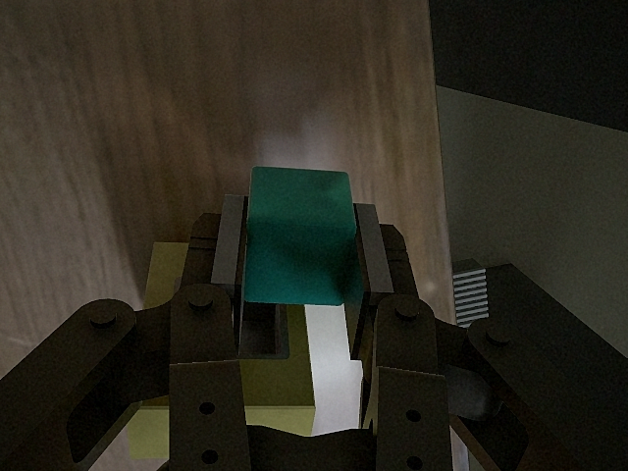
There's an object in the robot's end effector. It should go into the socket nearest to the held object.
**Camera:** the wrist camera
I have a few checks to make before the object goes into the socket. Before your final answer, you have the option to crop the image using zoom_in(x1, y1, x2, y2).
zoom_in(150, 120, 500, 470)
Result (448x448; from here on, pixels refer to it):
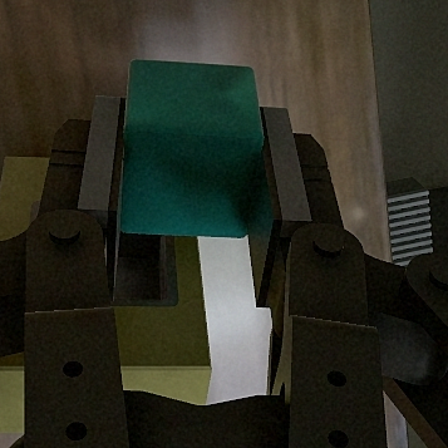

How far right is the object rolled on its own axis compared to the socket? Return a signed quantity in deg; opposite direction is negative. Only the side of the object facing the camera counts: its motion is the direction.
-3

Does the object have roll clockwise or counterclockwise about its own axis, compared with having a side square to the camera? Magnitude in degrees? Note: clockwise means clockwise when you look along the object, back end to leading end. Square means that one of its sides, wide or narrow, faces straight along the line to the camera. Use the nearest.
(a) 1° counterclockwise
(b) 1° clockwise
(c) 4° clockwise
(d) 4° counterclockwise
d

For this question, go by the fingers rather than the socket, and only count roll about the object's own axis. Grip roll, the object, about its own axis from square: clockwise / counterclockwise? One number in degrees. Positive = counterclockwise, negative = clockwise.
0

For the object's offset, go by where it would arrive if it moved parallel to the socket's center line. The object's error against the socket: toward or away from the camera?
Away

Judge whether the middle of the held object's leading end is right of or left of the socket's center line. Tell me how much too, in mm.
Right, 16.5 mm
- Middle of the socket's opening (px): (101, 250)
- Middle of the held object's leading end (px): (183, 197)
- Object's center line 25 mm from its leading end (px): (193, 101)
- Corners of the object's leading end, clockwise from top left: (124, 157), (239, 164), (247, 241), (118, 235)
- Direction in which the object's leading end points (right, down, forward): [-0.10, 0.79, 0.60]
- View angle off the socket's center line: 45°
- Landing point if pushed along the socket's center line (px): (178, 234)
